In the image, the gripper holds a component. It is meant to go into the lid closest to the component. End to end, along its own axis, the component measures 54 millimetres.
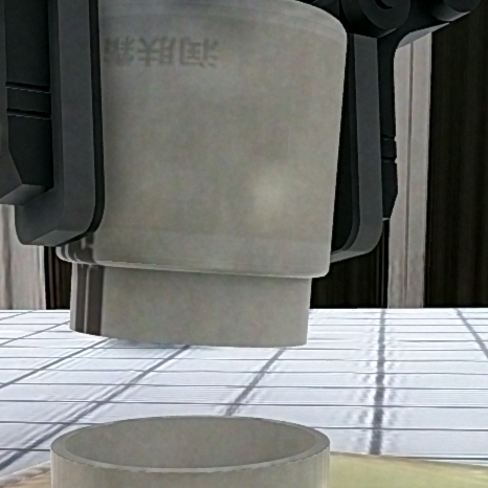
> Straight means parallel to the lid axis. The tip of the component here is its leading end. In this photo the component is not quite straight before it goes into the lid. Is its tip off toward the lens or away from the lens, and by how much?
Toward the lens, 1.7°

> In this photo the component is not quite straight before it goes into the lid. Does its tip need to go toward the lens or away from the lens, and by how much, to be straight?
Away from the lens, 1.7°

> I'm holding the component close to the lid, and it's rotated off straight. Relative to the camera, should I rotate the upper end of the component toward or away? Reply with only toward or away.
toward

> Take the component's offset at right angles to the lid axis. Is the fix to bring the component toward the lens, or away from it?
Toward the lens, 11.5 mm.

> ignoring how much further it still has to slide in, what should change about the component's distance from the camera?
make it closer

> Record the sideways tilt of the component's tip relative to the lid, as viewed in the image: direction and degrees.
Left, 4.5°

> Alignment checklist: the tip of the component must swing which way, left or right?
right
